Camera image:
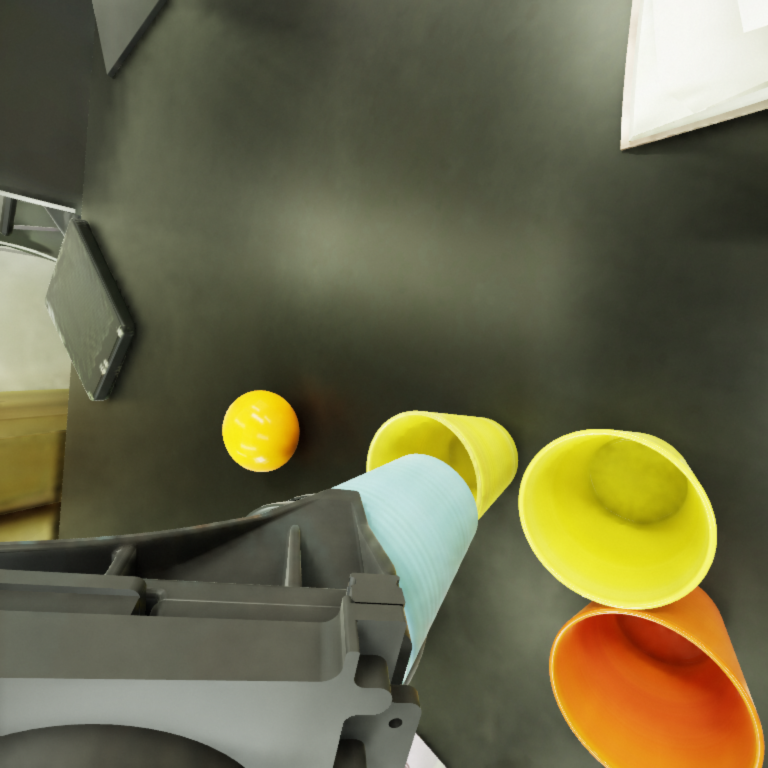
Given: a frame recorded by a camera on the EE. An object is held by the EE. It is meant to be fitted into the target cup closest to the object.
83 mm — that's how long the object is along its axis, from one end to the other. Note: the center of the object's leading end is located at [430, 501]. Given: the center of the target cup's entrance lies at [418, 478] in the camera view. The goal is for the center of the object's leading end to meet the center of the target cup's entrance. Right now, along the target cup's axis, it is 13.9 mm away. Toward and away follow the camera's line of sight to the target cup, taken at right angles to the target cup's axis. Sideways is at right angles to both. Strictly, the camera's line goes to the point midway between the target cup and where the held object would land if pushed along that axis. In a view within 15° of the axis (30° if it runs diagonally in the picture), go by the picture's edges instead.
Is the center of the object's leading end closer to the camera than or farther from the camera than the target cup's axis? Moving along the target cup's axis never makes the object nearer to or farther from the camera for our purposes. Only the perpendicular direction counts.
Closer

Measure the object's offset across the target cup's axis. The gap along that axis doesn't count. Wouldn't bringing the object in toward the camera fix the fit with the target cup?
No

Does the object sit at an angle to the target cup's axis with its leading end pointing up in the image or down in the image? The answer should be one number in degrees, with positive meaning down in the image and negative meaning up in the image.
-13.0

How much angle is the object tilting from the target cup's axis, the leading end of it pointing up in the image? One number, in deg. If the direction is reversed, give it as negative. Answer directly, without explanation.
13.0

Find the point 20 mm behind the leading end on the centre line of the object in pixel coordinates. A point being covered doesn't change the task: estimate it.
[410, 520]

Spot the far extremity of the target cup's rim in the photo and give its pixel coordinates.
[374, 498]

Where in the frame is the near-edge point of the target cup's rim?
[470, 456]

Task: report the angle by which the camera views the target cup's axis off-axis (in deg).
36.1

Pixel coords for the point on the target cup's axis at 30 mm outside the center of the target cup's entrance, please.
[386, 490]

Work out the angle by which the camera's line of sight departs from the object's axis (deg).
43.6

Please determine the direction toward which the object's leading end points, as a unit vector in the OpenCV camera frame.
[0.58, -0.28, 0.77]

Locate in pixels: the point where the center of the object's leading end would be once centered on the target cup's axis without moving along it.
[404, 484]

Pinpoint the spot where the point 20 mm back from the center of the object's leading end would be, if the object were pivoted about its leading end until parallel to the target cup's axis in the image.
[408, 511]

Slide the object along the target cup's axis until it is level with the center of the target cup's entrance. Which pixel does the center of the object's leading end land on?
[443, 494]
